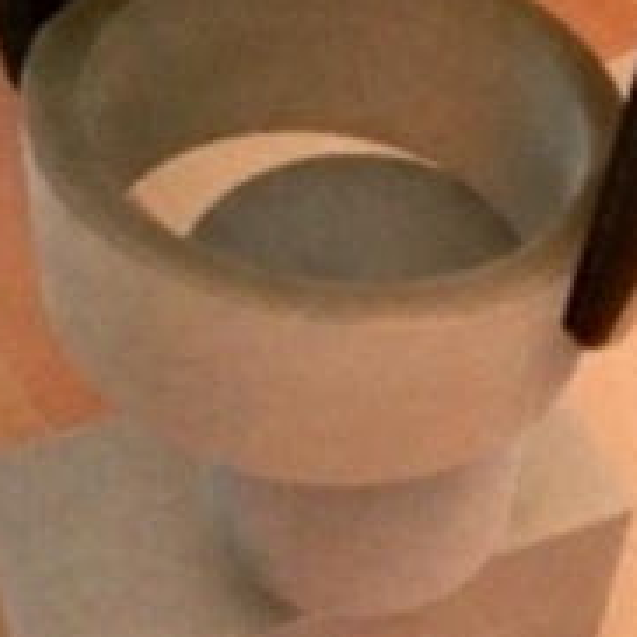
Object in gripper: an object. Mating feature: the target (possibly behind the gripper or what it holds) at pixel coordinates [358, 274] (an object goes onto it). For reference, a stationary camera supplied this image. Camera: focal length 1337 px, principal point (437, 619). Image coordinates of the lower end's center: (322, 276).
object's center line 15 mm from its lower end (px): (339, 102)
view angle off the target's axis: 45°
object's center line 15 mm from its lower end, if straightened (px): (315, 107)
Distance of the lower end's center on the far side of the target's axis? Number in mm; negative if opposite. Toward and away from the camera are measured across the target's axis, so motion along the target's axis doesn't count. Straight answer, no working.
-4
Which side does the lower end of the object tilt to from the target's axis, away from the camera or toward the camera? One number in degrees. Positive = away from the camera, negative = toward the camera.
-2
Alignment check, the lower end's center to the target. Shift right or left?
right
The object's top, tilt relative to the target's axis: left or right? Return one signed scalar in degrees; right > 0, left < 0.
+6
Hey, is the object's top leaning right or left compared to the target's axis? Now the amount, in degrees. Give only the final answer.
right, 6°
